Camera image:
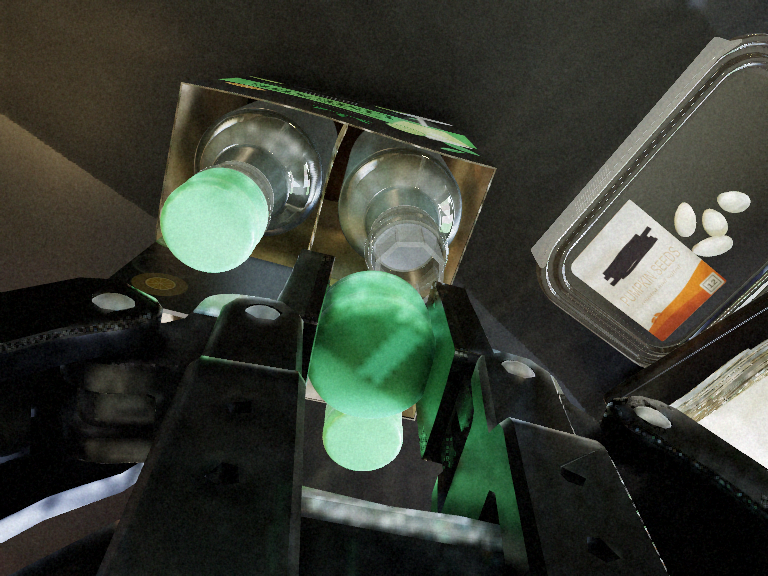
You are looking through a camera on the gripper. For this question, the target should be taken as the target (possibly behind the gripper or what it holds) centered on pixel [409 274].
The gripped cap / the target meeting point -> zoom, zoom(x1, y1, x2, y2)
zoom(220, 170, 490, 440)
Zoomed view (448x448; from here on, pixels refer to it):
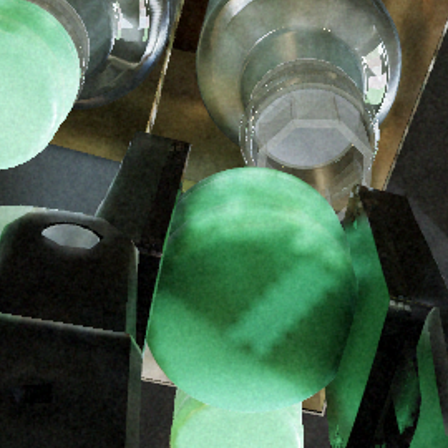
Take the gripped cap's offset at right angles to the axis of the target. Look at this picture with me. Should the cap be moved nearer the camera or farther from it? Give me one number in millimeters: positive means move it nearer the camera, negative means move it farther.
-2.7 mm
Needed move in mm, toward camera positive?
-2.7 mm
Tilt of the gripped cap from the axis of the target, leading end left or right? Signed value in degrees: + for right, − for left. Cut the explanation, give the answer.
-0.9
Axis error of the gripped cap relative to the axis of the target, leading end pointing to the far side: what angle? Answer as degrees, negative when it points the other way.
4.0
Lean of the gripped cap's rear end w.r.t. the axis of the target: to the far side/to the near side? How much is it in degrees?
4.0° to the near side
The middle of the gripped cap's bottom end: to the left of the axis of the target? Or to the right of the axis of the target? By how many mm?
10.0 mm left
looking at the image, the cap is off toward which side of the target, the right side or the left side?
the left side
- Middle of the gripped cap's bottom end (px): (251, 257)
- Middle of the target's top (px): (314, 174)
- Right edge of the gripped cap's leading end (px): (347, 250)
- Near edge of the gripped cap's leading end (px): (244, 165)
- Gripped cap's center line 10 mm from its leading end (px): (251, 289)
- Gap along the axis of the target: 34.2 mm
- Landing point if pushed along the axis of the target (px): (253, 162)
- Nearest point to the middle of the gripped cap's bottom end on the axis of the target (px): (328, 270)
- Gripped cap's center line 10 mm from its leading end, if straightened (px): (250, 294)
